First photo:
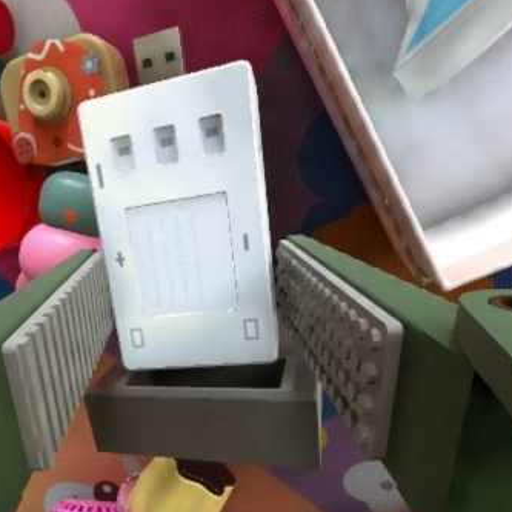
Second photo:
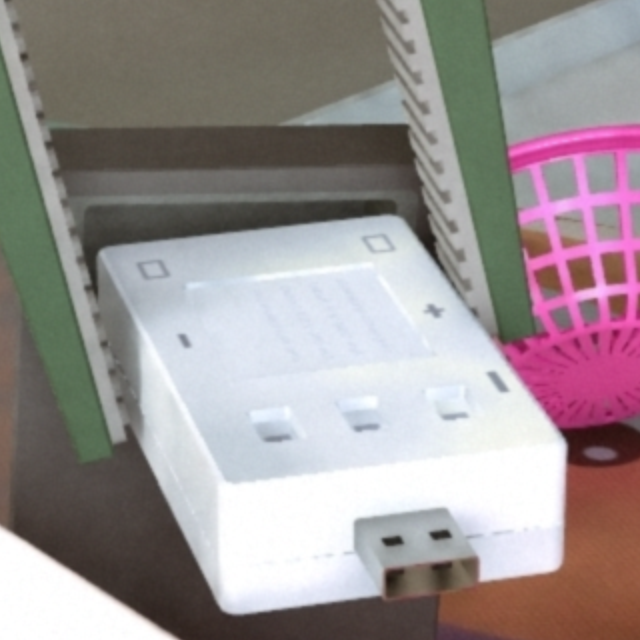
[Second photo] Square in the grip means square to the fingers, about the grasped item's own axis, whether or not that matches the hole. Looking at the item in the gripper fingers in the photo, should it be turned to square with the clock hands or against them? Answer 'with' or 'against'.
against

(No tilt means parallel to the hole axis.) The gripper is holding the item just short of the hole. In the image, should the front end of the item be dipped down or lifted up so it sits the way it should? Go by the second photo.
down

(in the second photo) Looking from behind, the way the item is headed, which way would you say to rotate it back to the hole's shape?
Clockwise.

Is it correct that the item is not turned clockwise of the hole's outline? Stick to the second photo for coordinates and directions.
Yes

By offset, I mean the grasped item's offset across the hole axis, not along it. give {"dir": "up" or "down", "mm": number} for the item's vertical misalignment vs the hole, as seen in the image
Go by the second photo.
{"dir": "down", "mm": 1.6}
